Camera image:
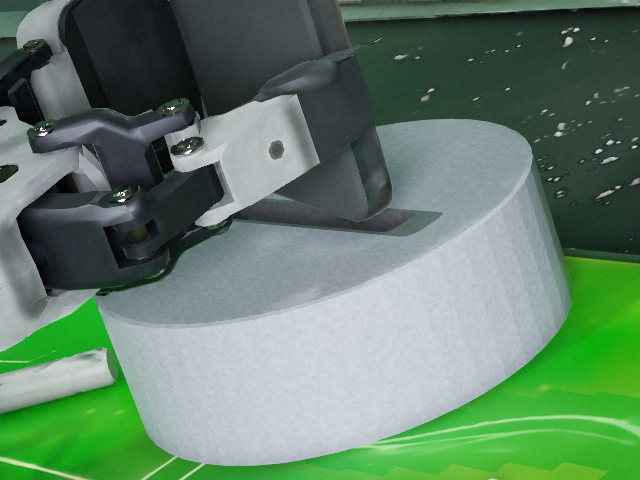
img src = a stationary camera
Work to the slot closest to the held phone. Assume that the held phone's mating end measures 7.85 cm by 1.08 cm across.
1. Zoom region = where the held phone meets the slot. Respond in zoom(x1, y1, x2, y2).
zoom(110, 0, 480, 370)
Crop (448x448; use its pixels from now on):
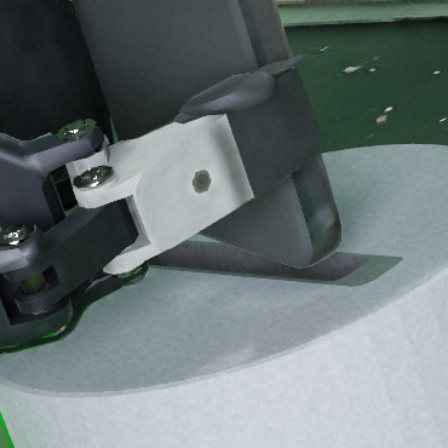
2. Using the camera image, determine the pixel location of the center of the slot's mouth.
(241, 260)
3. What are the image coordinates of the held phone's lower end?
(244, 240)
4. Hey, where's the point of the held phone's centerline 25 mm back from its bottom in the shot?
(214, 145)
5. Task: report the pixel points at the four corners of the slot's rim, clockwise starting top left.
(120, 262), (155, 240), (373, 258), (337, 281)
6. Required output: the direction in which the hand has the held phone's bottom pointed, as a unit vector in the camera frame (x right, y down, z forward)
[0.28, 0.87, 0.40]
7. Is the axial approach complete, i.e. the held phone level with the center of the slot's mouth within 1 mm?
No
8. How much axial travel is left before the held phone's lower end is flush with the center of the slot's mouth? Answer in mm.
6 mm
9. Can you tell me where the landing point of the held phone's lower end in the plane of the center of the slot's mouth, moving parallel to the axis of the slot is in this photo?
(252, 262)
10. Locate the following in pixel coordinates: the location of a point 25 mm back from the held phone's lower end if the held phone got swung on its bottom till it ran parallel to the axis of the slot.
(211, 144)
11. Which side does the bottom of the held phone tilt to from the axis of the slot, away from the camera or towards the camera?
Away
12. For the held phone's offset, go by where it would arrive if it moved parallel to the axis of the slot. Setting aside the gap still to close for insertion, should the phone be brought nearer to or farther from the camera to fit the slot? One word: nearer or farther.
farther
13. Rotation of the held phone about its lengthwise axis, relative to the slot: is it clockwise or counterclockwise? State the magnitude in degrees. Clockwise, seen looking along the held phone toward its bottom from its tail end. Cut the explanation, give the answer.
10° clockwise
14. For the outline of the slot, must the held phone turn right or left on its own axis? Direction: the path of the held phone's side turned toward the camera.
Right
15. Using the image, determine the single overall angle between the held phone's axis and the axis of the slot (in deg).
4
